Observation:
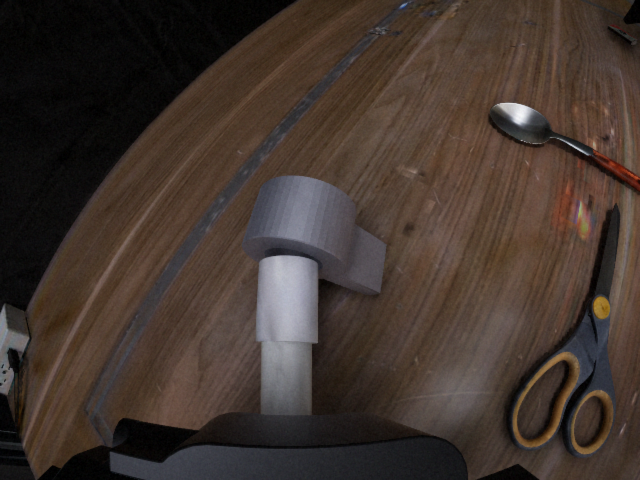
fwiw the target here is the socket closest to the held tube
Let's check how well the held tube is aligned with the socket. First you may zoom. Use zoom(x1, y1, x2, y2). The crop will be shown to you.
zoom(110, 180, 380, 450)
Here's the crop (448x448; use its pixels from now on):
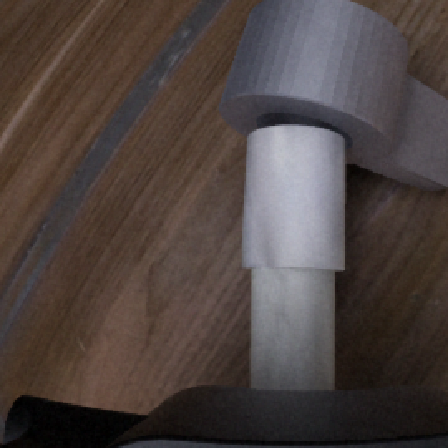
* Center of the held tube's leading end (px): (296, 140)
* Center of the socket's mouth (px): (304, 133)
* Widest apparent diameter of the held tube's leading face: 98 px
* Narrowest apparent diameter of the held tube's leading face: 28 px
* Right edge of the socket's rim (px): (352, 145)
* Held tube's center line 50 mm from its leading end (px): (292, 287)
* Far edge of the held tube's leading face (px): (293, 153)
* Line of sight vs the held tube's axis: 73°
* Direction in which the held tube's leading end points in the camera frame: [0.00, -0.93, 0.37]
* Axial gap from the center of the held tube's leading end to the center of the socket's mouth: 3 mm
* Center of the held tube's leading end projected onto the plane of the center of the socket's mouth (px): (298, 130)
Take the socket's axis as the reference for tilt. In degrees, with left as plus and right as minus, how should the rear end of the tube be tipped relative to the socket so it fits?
+12°
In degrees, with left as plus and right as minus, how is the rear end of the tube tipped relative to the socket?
-12°
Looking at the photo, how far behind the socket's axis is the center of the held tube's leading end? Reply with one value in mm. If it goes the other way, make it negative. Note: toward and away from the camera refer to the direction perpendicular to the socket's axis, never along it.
-2
